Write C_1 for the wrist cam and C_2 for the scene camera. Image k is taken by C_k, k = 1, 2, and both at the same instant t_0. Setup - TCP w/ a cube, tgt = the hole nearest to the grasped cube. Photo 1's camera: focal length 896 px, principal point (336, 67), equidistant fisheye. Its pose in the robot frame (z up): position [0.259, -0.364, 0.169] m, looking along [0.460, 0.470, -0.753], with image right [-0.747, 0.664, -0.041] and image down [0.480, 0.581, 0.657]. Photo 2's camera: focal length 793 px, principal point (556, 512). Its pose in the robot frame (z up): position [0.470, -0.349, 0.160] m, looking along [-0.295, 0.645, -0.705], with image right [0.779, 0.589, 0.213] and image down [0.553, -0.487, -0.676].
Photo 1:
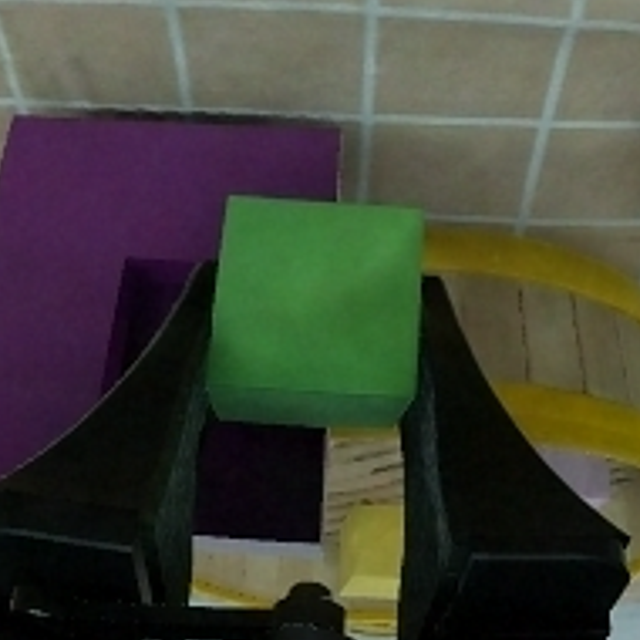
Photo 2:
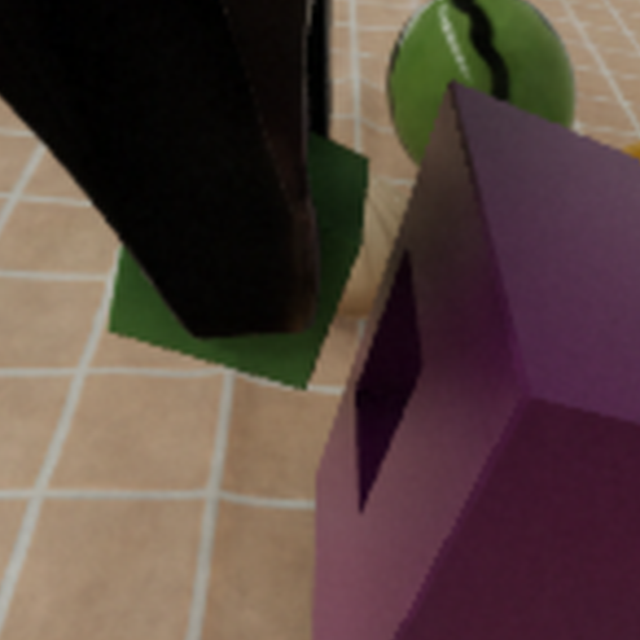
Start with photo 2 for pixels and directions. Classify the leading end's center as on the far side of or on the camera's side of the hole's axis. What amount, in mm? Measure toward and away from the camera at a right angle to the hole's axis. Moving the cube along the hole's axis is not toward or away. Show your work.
Photo 2: leading end at (338, 273), hole at (383, 379)
Photo 1: leading end at (312, 345), hole at (193, 337)
Let g be the gap along the axis, d the offset away from photo 2's camera, and s the offset downward in photo 2
s ≈ -16.5 mm
In photo 2 it looks 12.1 mm out along the axis: 0.98 g + 0.2 d + 0.01 s = 12.1
In photo 1 it looks 21.0 mm across the axis (right is positive): 1.0 d - 0.08 s = 21.0
Solving: g = 8.5 mm, d = 19.7 mm
Answer: 19.7 mm to the far side
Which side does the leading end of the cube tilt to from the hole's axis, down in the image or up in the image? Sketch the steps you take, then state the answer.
Leading end at (338, 273)
10 mm back along its center line: (285, 253)
If it were straight, that would be at (284, 258)
The difference has a component of 4.6 px up in the image
At about 5.55 px/mm, that's 4.6 / 5.55 = 0.8 mm
Its back end leans asin(0.8 / 10) = 5° that way, so its leading end points down in the image
Answer: Down
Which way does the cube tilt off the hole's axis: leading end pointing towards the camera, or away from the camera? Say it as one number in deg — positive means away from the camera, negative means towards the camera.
-2
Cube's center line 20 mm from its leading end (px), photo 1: (317, 316)
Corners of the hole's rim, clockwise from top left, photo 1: (121, 256), (286, 266), (274, 424), (97, 409)
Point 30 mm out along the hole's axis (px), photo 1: (170, 284)
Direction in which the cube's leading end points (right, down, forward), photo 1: [-0.07, 0.54, 0.84]
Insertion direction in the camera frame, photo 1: [0.00, 0.59, 0.81]
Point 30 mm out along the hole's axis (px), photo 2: (199, 336)
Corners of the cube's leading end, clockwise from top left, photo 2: (371, 154), (363, 243), (305, 395), (320, 295)
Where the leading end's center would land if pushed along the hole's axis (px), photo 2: (382, 286)
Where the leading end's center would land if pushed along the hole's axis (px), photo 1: (313, 357)
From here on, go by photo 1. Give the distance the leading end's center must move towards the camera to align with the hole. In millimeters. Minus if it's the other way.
-11.1
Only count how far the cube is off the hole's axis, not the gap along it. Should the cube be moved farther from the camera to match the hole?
Yes
